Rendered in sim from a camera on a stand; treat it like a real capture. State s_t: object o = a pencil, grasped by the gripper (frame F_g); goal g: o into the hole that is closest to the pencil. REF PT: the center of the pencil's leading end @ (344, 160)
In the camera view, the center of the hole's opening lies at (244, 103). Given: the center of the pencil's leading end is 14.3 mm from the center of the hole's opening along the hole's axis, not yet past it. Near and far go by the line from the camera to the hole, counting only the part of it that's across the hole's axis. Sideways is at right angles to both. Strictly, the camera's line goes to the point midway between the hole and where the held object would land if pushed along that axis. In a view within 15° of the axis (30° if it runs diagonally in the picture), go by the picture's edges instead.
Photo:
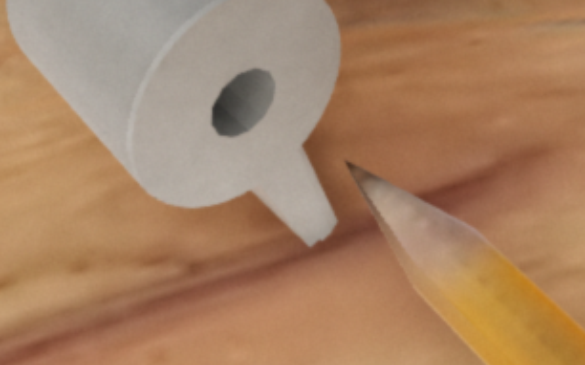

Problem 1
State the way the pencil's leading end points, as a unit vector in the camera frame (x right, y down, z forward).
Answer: [-0.53, -0.59, 0.61]
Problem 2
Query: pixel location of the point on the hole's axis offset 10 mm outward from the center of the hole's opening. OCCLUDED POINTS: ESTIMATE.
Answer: (303, 154)
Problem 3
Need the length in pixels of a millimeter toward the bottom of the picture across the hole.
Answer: 9.2
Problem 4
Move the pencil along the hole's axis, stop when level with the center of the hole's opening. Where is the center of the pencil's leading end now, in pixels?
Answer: (254, 86)
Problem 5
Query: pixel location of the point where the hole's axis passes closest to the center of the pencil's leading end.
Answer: (331, 178)
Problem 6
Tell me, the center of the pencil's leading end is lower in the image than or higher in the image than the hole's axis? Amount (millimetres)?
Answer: 2 mm higher
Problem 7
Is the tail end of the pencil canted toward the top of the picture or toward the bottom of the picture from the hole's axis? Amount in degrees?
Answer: 5° down
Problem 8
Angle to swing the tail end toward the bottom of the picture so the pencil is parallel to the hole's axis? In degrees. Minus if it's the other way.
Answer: -5
